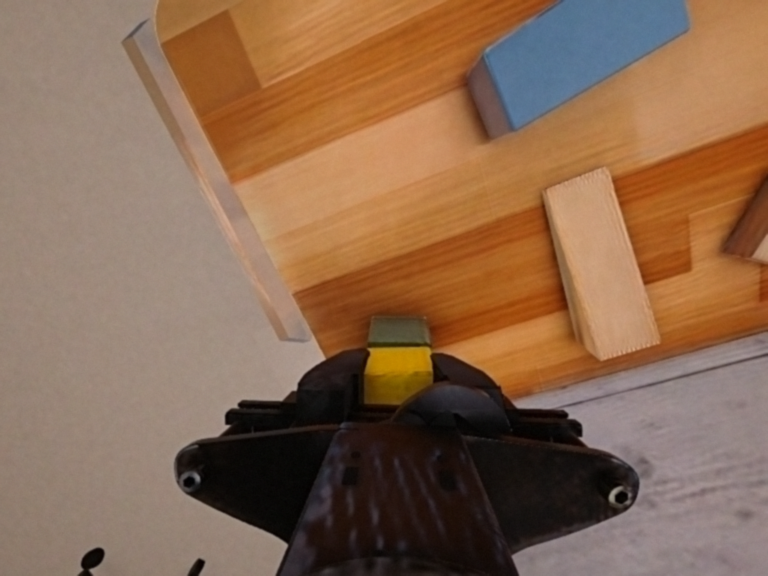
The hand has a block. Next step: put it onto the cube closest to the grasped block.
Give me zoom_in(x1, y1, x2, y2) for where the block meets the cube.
zoom_in(340, 320, 470, 450)
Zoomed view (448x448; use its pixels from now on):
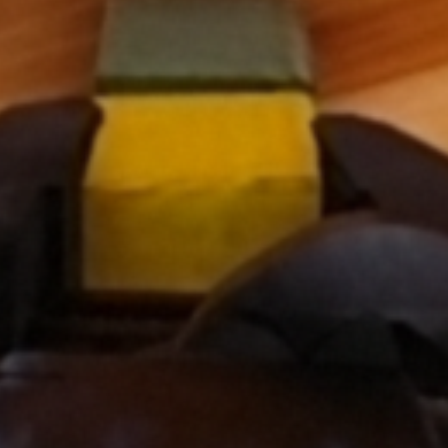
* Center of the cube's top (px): (205, 168)
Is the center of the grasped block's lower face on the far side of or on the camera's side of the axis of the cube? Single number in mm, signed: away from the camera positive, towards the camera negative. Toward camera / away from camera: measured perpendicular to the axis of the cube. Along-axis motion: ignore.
0
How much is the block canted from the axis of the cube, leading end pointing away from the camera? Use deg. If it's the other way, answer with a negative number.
11
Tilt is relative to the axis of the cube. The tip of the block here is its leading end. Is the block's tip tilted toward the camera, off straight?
No.
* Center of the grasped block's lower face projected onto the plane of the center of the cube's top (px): (201, 169)
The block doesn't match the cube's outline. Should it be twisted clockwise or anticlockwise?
clockwise
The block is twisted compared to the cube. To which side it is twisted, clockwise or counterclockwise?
Counterclockwise
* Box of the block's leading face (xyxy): [89, 88, 313, 298]
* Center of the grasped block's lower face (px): (202, 195)
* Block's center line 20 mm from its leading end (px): (203, 270)
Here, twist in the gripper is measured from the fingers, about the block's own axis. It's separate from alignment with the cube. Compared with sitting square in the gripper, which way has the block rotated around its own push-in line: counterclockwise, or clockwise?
It has rotated counterclockwise, by 2 degrees.
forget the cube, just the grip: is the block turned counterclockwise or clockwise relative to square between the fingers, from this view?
counterclockwise
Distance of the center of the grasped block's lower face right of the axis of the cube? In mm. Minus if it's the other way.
-1
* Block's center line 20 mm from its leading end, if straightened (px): (205, 300)
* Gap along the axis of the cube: 6 mm
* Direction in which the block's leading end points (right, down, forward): [0.04, -0.14, 0.99]
